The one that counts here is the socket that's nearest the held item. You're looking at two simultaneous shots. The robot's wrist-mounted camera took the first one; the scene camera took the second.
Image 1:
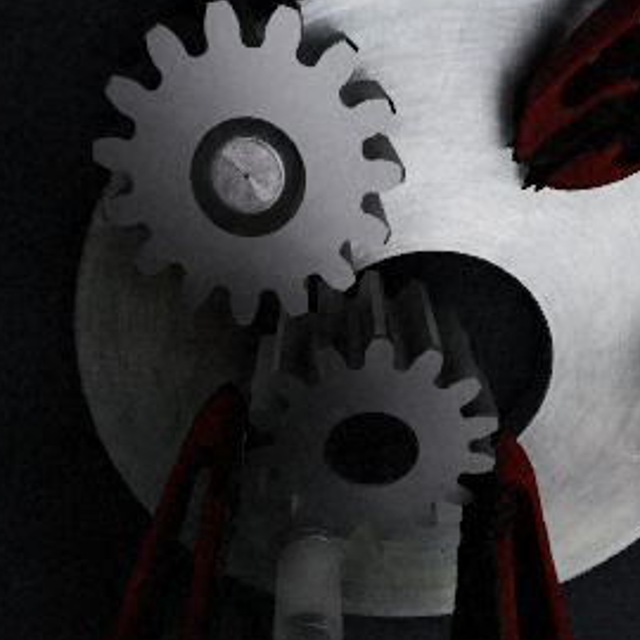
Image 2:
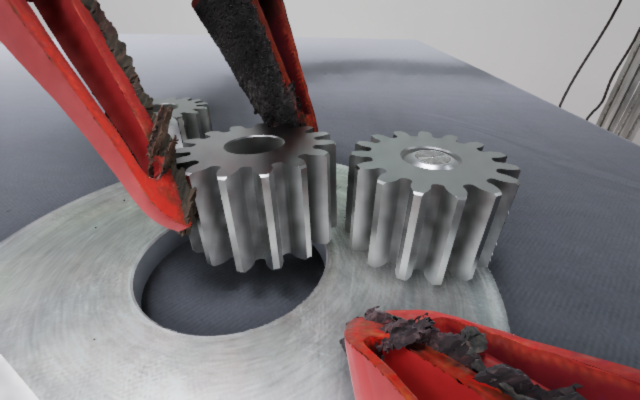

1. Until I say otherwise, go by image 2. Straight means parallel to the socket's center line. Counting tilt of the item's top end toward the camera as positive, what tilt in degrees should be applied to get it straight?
3°
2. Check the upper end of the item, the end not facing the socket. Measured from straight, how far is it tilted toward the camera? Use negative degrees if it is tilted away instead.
-3°
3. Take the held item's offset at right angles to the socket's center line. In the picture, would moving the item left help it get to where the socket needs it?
Yes
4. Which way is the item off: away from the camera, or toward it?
away
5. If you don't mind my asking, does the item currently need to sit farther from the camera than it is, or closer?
closer
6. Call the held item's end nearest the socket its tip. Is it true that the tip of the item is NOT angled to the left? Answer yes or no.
yes
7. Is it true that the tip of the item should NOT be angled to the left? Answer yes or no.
no
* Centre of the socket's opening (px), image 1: [422, 377]
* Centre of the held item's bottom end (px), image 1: [364, 371]
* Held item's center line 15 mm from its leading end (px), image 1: [368, 415]
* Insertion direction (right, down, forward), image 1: [0.01, -0.53, 0.85]
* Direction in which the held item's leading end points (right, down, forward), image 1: [0.03, -0.58, 0.81]
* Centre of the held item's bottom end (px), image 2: [265, 225]
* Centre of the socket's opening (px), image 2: [235, 253]
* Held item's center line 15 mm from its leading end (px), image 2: [259, 179]
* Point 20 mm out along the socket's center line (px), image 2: [224, 190]
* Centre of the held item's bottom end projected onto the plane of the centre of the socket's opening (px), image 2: [266, 233]
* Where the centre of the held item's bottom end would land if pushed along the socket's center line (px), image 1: [363, 365]
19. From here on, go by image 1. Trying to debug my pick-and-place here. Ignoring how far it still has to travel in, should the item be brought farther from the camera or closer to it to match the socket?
Farther
